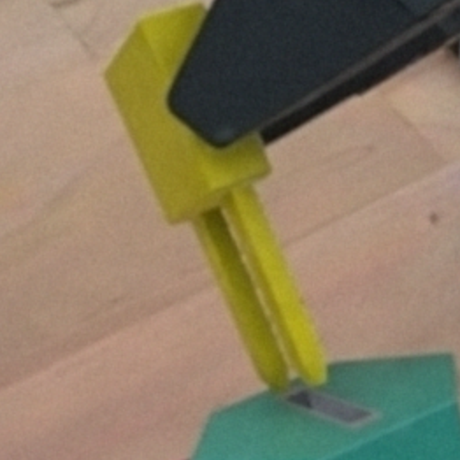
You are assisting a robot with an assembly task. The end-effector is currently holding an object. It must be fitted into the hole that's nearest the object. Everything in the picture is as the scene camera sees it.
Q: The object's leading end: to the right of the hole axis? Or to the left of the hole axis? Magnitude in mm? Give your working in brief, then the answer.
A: Leading end at (299,388), hole at (326,405)
Gap along the axis ≈ 4.3 mm
Pushed straight in, it lands at (307,411)
Its miss has a component of 19.9 px to the left
Scale that way ≈ 5.93 px/mm
Offset = 19.9 / 5.93 = 3.4 mm
=> Left, 3.4 mm

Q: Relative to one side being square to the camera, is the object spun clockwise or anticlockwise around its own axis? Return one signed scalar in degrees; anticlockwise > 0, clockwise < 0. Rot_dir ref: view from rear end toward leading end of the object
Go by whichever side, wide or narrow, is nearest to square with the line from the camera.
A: 18

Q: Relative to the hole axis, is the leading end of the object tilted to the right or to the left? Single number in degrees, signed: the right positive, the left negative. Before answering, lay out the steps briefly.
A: Leading end at (299,388)
50 mm back along its center line: (176,101)
If it were straight, that would be at (202,90)
The difference has a component of 29.0 px to the left
At about 6.41 px/mm, that's 29.0 / 6.41 = 4.5 mm
Its rear end leans asin(4.5 / 50) = 5° that way, so its leading end points to the right
=> 5

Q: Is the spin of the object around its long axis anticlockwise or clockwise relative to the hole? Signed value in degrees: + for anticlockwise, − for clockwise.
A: -1

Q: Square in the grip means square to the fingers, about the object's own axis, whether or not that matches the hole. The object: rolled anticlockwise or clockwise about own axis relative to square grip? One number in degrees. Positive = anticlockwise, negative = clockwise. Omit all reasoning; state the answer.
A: 10

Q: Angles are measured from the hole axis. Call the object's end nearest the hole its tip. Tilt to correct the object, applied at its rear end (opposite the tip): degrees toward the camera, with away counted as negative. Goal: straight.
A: 13°

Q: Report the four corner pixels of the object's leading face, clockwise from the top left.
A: (271,396), (284,390), (330,380), (316,385)
